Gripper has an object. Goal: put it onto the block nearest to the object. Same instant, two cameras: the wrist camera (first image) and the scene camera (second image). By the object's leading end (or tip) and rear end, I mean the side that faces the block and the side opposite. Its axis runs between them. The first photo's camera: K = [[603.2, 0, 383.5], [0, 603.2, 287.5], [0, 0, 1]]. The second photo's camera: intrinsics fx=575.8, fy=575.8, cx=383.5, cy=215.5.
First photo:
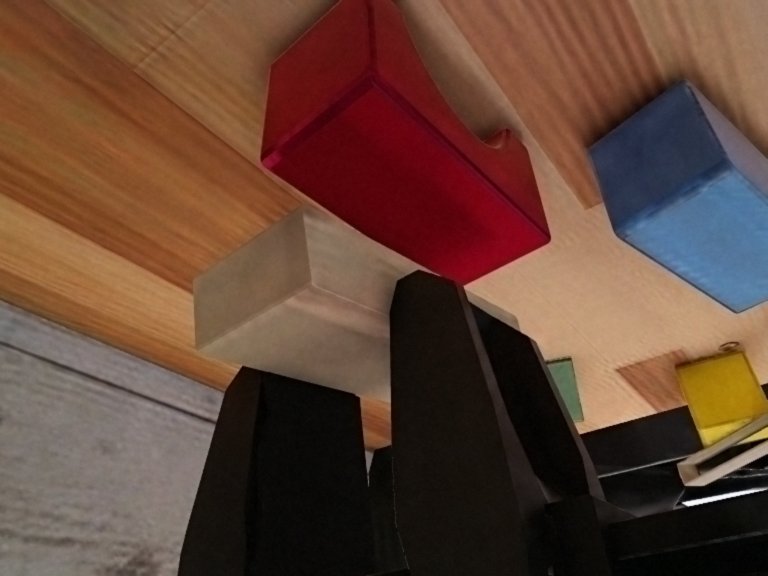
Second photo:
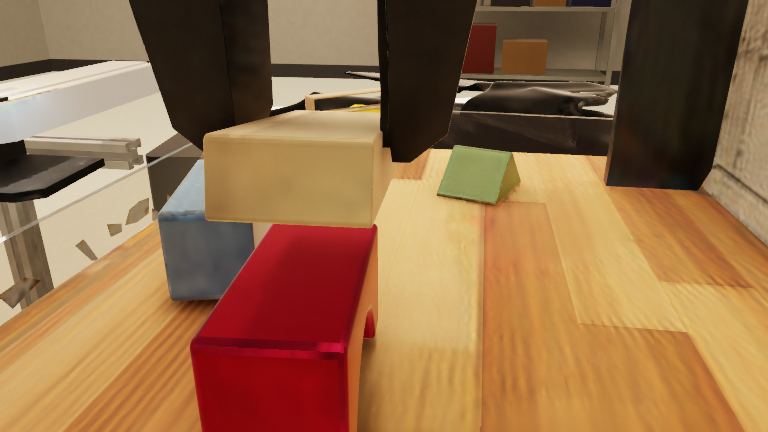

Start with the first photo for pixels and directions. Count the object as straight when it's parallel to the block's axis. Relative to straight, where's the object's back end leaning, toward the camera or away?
It's leaning away from the camera.
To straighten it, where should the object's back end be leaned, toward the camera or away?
It should be leaned toward the camera.
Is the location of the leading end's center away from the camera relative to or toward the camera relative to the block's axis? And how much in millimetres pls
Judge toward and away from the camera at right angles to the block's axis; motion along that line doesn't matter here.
toward, 1 mm
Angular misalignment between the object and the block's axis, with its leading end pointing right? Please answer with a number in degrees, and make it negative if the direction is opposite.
-4
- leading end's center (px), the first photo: [376, 298]
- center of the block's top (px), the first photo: [419, 208]
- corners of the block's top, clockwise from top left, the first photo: [255, 166], [373, 71], [556, 244], [449, 296]
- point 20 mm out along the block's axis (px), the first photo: [428, 289]
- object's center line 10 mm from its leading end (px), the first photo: [383, 349]
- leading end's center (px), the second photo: [324, 187]
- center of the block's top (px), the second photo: [301, 269]
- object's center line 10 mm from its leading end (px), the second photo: [324, 137]
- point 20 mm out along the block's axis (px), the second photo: [297, 184]
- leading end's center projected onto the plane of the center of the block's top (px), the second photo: [328, 284]
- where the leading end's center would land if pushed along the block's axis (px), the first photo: [371, 209]
